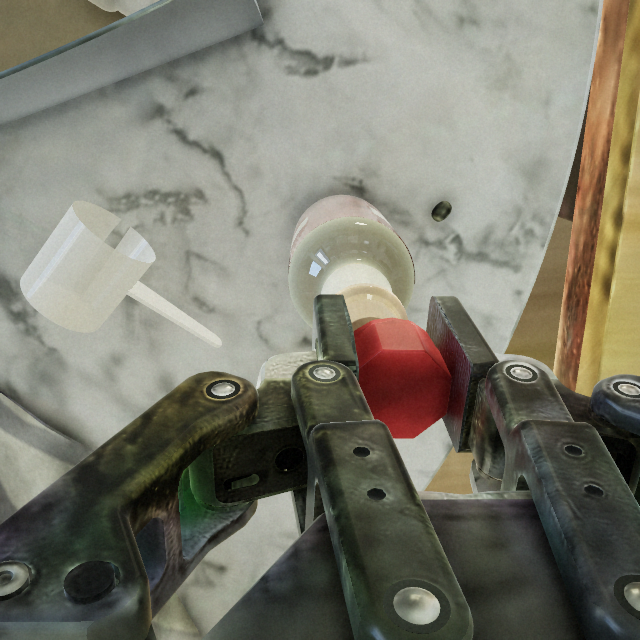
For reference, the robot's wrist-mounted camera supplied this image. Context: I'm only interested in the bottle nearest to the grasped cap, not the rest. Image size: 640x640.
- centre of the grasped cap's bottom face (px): [387, 362]
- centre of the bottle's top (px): [369, 348]
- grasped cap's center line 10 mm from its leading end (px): [394, 384]
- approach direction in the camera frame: [-0.02, -0.27, 0.96]
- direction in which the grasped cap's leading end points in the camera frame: [-0.07, -0.45, 0.89]
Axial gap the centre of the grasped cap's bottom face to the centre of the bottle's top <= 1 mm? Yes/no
no
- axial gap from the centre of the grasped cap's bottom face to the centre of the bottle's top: 21.9 mm
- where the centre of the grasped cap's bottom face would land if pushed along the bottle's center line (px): [378, 335]
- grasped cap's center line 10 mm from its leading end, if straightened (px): [392, 377]
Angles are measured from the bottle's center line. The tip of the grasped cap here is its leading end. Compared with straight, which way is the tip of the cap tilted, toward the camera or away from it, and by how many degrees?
Toward the camera, 12°
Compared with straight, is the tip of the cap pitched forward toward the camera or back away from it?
The tip is pitched forward toward the camera.
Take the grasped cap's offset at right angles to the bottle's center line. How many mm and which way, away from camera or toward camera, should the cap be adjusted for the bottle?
2.8 mm away from the camera.
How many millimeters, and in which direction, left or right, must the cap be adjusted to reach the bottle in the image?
3.2 mm, left
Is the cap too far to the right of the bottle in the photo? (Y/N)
Y
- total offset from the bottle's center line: 4.2 mm
